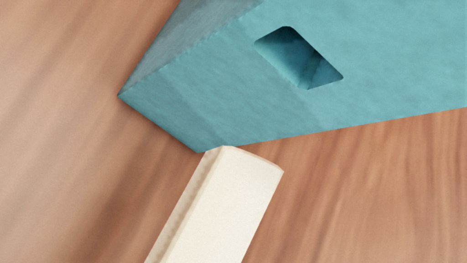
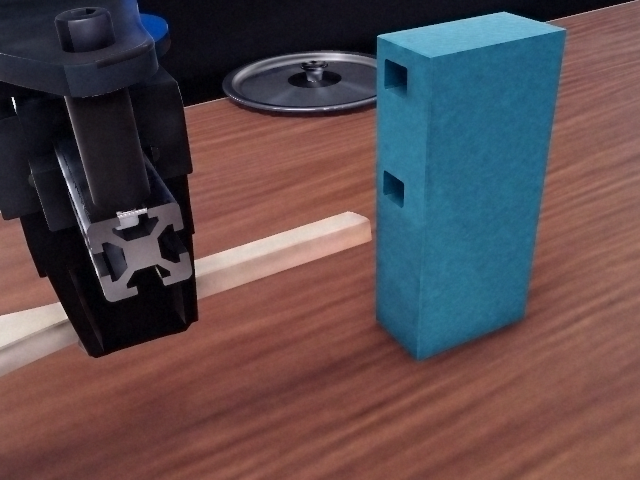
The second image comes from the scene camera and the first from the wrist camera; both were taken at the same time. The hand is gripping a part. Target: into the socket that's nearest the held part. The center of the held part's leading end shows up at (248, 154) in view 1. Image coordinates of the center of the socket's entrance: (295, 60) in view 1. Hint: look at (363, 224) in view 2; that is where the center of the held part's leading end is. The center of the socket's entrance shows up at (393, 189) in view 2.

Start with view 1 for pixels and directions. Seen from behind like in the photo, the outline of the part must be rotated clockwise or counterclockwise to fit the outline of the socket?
clockwise
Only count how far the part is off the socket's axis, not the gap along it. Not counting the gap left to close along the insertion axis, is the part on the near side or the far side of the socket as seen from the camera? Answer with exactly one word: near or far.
far
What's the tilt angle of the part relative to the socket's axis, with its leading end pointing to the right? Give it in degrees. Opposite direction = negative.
0
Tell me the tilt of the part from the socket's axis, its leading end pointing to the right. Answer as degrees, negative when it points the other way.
0
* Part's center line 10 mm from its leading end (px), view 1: (208, 236)
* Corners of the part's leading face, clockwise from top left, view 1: (212, 140), (232, 132), (286, 169), (261, 173)
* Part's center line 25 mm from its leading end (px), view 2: (264, 256)
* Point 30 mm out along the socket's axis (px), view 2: (277, 222)
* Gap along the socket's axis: 9.9 mm
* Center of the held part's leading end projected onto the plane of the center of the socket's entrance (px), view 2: (399, 213)
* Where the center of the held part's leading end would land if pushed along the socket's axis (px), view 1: (281, 86)
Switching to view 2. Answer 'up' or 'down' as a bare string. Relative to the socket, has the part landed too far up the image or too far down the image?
down
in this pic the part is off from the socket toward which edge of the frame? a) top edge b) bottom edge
b
